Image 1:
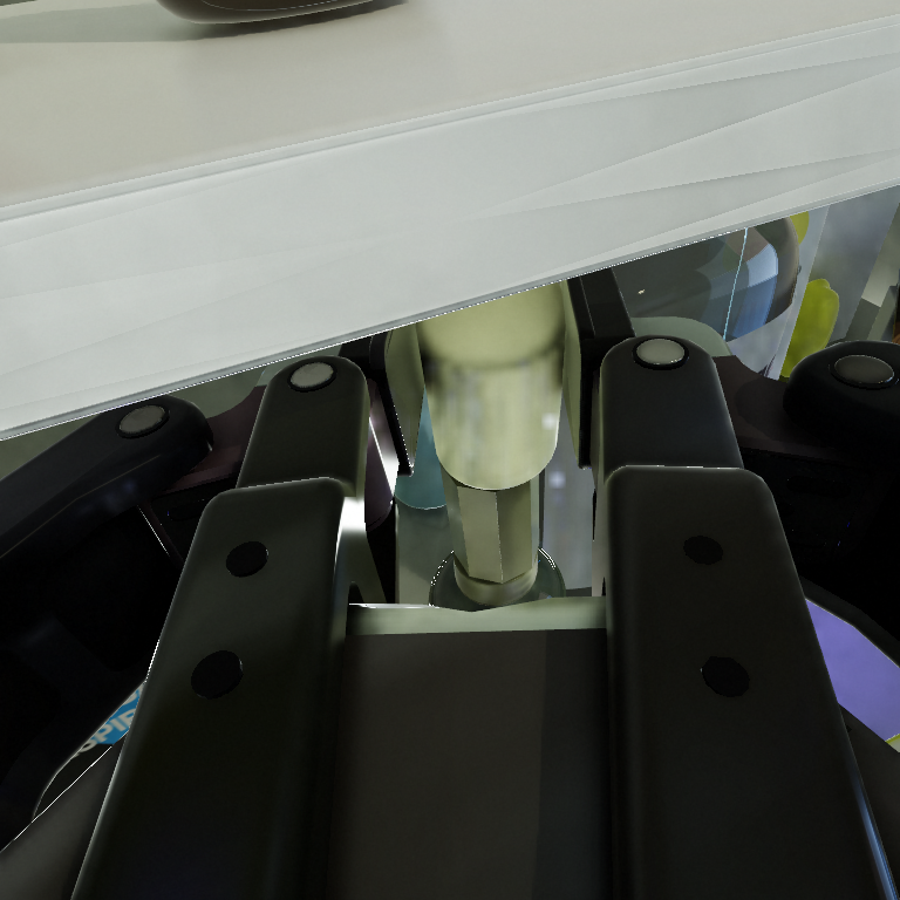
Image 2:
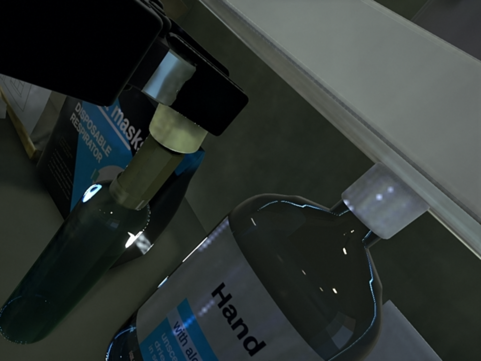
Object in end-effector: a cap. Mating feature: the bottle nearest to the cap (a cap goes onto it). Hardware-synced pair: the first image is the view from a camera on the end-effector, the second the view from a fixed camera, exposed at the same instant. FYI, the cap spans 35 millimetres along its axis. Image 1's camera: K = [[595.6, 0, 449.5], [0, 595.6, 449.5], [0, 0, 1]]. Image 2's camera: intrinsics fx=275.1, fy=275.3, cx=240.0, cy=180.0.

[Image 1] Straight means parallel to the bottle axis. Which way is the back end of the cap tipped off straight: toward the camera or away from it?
The back end is tipped toward the camera.
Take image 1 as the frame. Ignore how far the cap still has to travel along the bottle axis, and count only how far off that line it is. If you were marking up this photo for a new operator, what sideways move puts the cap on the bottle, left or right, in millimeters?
Left, 2 mm
